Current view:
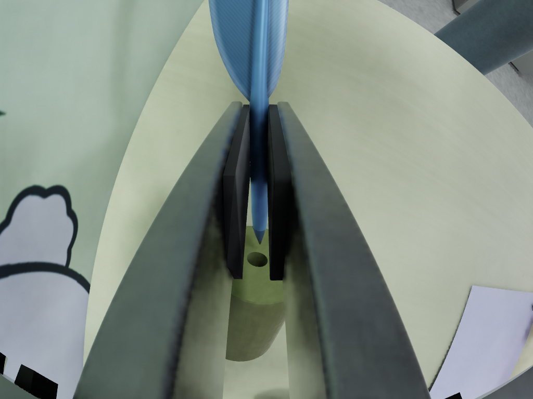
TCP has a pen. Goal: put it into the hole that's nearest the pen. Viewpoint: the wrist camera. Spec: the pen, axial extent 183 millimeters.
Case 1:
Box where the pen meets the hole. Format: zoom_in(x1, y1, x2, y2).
zoom_in(200, 170, 310, 280)
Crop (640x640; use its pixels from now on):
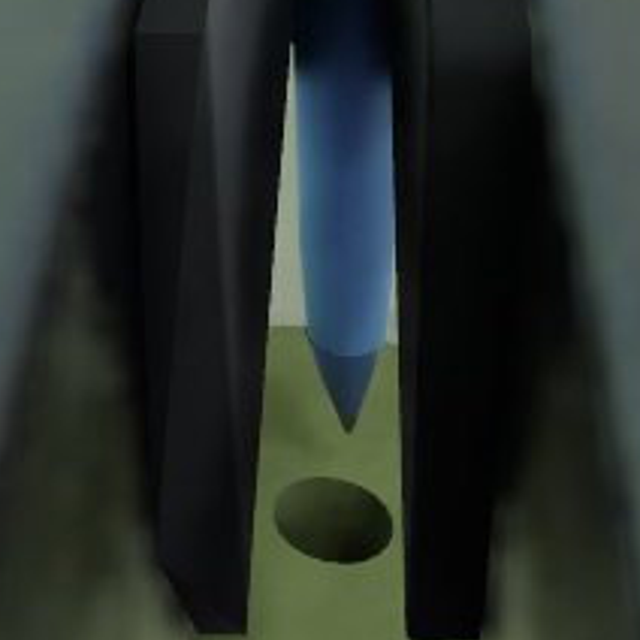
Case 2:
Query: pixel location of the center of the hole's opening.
(333, 519)
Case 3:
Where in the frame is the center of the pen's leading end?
(348, 431)
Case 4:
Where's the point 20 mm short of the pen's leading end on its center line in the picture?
(342, 199)
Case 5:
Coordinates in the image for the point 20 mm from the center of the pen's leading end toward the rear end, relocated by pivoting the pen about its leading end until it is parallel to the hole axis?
(407, 216)
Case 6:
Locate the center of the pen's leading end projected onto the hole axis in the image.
(345, 476)
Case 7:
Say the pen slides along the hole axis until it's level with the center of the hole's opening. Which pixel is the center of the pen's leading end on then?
(336, 473)
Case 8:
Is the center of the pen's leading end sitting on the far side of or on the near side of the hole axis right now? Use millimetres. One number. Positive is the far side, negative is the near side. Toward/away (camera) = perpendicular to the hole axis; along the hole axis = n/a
4.9
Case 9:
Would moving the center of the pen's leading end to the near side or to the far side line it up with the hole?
Near side
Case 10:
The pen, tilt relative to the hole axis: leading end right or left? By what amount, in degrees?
13° right
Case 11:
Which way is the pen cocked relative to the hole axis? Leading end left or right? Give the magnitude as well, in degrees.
13° right
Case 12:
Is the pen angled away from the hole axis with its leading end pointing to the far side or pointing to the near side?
Near side
